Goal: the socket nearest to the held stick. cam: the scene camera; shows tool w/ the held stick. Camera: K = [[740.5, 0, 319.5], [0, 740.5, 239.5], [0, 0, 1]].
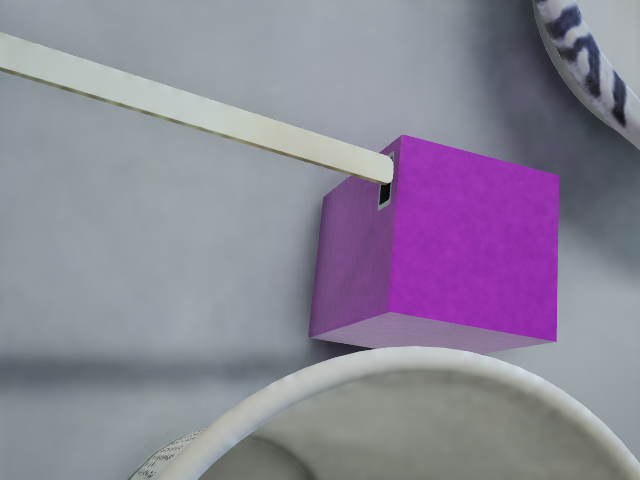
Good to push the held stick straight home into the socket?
No. Swing the held stick's back end 3 degrees toward the bottom of the picture and 8 degrees further from the camera, pivoting on its leading end. Turn it 5 degrees clockwise, as seen from its back end. Shift the held stick 2.2 mm toward the bottom of the picture and 9.7 mm further from the camera. Then slide it straight in.
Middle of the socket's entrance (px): (385, 180)
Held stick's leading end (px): (391, 172)
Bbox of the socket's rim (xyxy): [379, 155, 392, 205]
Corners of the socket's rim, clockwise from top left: (382, 163), (392, 155), (389, 199), (379, 205)
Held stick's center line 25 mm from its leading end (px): (291, 141)
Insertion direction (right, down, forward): [0.93, 0.19, 0.31]
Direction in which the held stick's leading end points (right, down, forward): [0.87, 0.22, 0.44]
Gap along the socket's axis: 3.0 mm
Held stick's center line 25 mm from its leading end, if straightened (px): (285, 146)
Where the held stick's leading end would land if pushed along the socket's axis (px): (404, 175)
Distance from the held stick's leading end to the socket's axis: 9.9 mm
